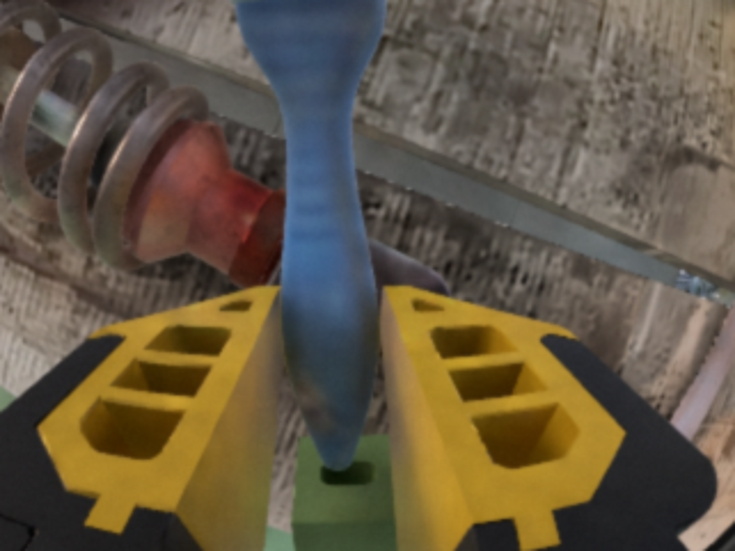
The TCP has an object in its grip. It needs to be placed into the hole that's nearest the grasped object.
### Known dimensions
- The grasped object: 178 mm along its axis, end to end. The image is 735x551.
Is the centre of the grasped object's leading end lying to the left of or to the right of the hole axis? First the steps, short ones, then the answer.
Leading end at (338,467), hole at (348,473)
Gap along the axis ≈ 4.7 mm
Pushed straight in, it lands at (338,479)
Its miss has a component of 10.1 px to the left
Scale that way ≈ 4.13 px/mm
Offset = 10.1 / 4.13 = 2.4 mm
=> left
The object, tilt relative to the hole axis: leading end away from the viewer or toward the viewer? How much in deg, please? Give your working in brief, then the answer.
If it were straight, the object would be seen about 40° from end-on
It's seen about 44° from end-on
Its rear end leans 44 - 40 = 4° away from the viewer, so its leading end points toward the viewer
=> 4 deg toward
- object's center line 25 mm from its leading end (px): (333,389)
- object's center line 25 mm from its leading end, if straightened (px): (335,394)
